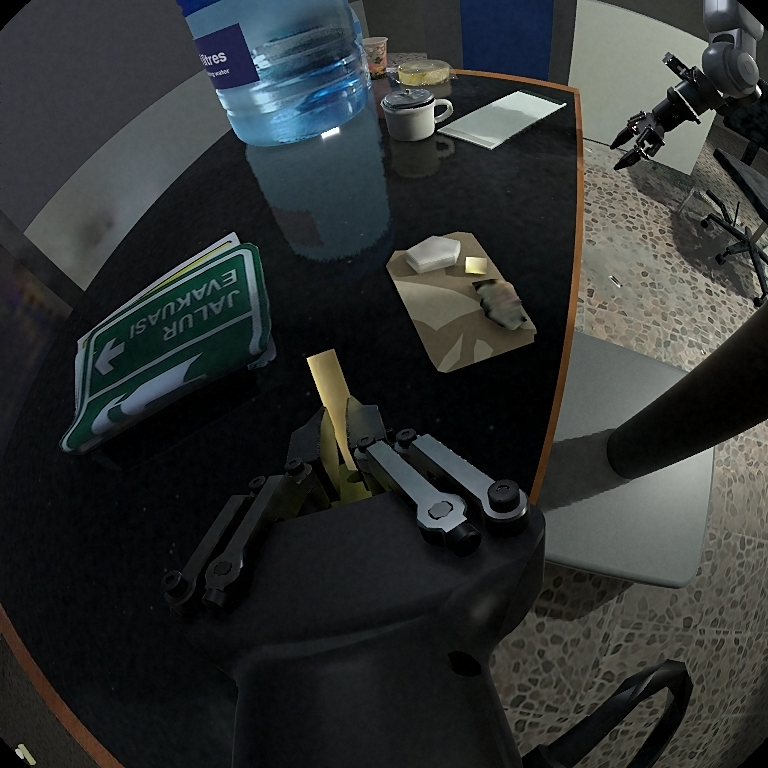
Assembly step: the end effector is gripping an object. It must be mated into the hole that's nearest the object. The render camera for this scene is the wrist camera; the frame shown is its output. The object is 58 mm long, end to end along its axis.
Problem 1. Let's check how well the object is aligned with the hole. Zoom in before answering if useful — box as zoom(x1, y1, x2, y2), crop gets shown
zoom(270, 360, 420, 510)
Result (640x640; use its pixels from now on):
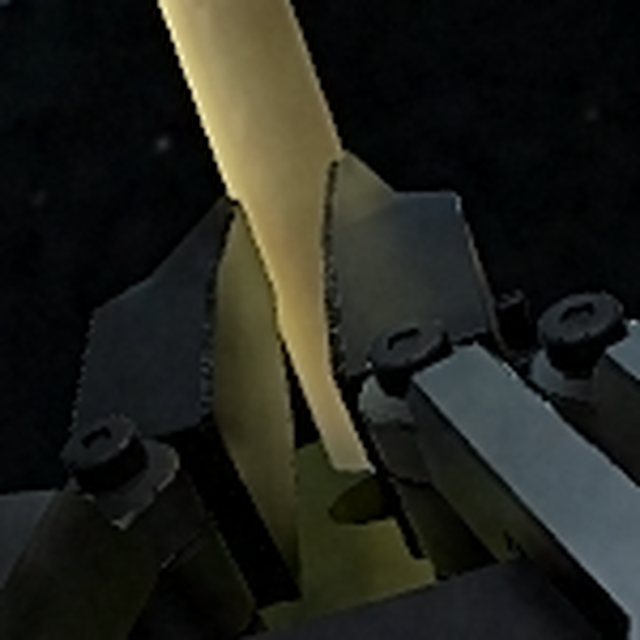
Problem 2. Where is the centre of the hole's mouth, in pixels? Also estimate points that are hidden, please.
[403, 487]
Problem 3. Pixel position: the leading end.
[387, 444]
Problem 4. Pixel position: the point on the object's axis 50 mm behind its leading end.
[238, 40]
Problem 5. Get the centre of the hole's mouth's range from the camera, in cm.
18.6 cm
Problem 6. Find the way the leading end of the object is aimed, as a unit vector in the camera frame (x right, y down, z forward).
[0.32, 0.94, 0.12]
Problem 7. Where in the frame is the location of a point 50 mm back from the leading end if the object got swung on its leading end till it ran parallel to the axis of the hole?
[238, 40]
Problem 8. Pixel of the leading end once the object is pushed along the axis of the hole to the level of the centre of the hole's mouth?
[406, 495]
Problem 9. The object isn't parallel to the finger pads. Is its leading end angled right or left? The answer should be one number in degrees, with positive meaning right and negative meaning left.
+0.1
